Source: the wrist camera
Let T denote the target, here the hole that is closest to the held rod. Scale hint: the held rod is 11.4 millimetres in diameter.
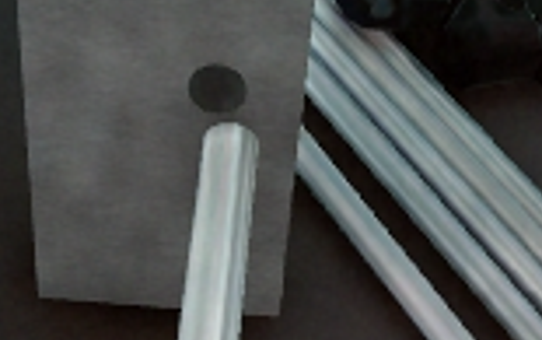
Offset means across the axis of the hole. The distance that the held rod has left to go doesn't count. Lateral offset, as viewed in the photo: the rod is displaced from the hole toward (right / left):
Right
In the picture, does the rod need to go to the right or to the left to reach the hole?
It needs to go to the left.
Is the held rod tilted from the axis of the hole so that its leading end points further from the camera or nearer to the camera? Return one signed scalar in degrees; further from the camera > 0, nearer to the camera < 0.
-8
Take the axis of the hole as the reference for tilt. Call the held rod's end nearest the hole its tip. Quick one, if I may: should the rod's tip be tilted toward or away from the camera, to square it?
Away
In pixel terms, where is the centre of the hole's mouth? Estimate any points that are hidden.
(217,89)
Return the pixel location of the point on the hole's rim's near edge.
(219,64)
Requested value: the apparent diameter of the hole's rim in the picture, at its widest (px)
60 px
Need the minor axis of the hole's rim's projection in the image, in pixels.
49 px
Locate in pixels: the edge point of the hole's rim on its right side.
(247,93)
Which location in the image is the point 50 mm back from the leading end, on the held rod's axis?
(209,332)
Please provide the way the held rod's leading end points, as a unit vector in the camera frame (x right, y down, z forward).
[0.03, -0.82, 0.57]
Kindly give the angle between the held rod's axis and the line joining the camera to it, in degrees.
46°
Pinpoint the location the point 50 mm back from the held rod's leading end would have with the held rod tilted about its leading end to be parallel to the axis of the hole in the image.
(215,309)
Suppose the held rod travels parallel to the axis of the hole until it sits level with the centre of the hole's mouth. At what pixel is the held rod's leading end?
(235,93)
